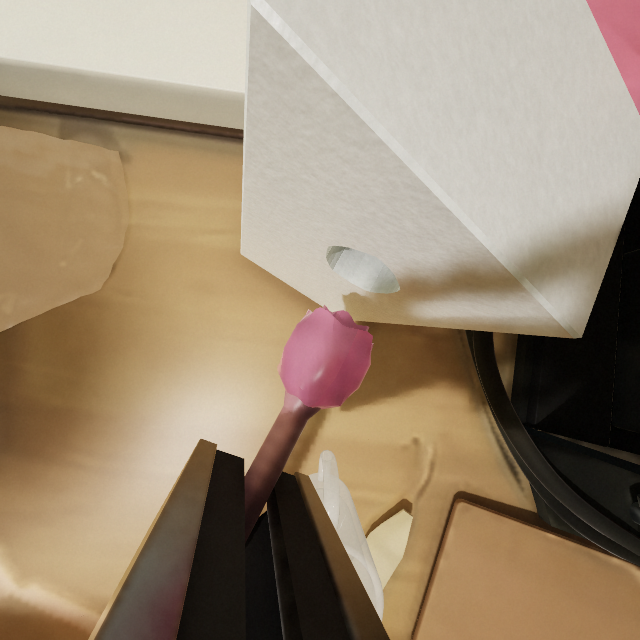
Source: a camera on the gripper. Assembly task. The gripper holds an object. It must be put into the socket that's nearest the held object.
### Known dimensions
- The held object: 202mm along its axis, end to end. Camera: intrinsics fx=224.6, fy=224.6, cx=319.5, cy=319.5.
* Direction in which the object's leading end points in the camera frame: [0.47, -0.87, 0.13]
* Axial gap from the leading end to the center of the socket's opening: 12.2 mm
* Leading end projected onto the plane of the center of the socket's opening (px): (367, 276)
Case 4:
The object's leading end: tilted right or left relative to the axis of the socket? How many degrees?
0°
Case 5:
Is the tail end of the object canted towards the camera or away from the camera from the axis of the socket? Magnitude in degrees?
Away, 1°
